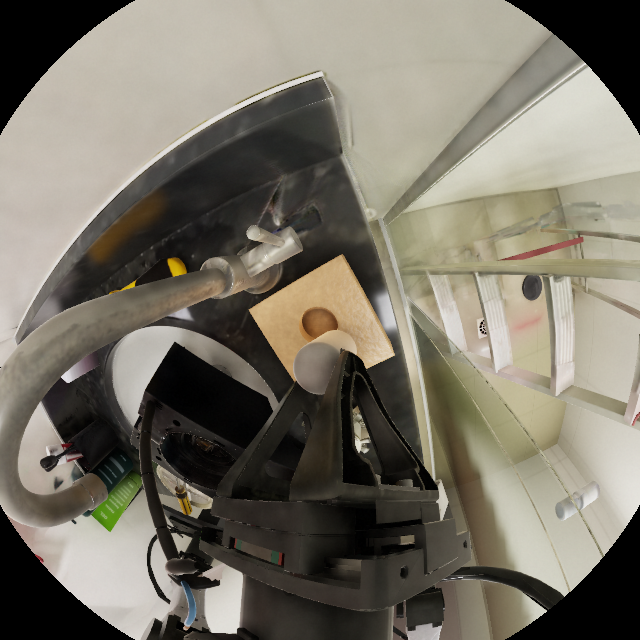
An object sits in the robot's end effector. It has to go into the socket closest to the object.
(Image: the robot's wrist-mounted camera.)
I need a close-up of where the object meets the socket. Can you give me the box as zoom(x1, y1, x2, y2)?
zoom(270, 310, 410, 450)
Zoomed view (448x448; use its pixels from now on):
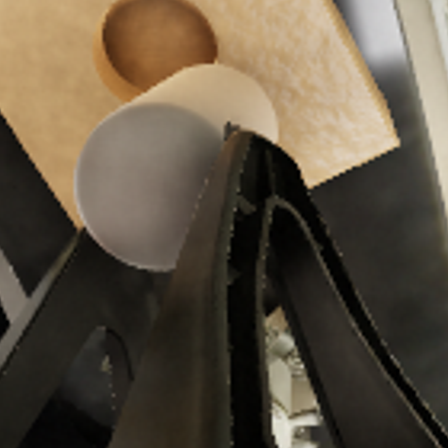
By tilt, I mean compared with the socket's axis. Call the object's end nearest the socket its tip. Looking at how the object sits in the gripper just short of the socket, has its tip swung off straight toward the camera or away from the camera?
Its tip has swung 7° away from the camera.
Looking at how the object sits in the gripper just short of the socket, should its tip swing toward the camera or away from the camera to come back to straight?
Its tip should swing 7° toward the camera.
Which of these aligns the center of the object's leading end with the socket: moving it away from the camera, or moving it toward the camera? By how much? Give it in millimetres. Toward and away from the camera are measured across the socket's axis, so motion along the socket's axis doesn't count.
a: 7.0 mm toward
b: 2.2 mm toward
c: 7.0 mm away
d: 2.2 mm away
a
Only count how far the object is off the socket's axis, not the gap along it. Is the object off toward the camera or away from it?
away
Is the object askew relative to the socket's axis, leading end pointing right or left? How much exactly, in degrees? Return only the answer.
10° right
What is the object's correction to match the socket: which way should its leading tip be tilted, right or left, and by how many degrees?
Left, 10 degrees
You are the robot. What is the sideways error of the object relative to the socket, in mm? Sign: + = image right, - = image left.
+18.2 mm
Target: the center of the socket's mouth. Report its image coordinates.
[154, 51]
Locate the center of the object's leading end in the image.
[213, 127]
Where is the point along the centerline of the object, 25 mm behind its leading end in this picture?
[188, 154]
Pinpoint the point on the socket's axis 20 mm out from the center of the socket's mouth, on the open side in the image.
[140, 79]
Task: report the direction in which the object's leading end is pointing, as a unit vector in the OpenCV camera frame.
[0.26, -0.09, 0.96]
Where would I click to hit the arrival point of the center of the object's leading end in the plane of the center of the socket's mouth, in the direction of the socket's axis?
[218, 102]
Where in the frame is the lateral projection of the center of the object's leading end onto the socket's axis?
[143, 73]
